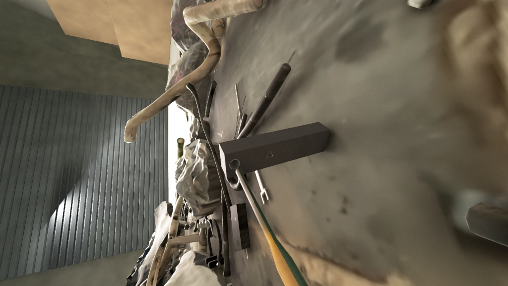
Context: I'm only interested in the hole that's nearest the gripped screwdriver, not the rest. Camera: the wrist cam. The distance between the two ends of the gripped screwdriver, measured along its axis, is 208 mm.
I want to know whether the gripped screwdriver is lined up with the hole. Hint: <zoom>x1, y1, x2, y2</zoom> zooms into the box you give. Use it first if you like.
<zoom>190, 110, 290, 210</zoom>
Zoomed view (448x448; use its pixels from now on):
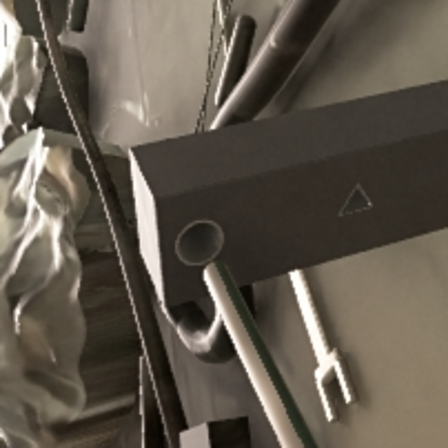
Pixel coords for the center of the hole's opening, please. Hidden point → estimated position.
(199, 243)
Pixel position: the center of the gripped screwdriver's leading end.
(214, 270)
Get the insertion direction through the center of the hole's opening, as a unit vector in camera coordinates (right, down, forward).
[-0.39, -0.52, 0.76]
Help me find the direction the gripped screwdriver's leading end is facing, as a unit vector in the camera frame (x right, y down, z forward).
[-0.40, -0.51, 0.76]
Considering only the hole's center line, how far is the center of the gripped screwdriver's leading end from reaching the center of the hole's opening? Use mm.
12.0 mm
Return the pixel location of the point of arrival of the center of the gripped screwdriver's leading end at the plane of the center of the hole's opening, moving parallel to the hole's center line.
(191, 225)
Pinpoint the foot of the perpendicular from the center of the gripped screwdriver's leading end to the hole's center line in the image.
(222, 288)
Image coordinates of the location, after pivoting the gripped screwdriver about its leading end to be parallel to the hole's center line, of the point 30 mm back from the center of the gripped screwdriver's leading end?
(289, 416)
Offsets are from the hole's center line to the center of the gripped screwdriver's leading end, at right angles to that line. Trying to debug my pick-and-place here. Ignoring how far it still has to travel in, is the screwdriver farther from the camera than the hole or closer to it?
Closer
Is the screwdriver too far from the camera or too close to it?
Too close to the camera, by 4.4 mm.
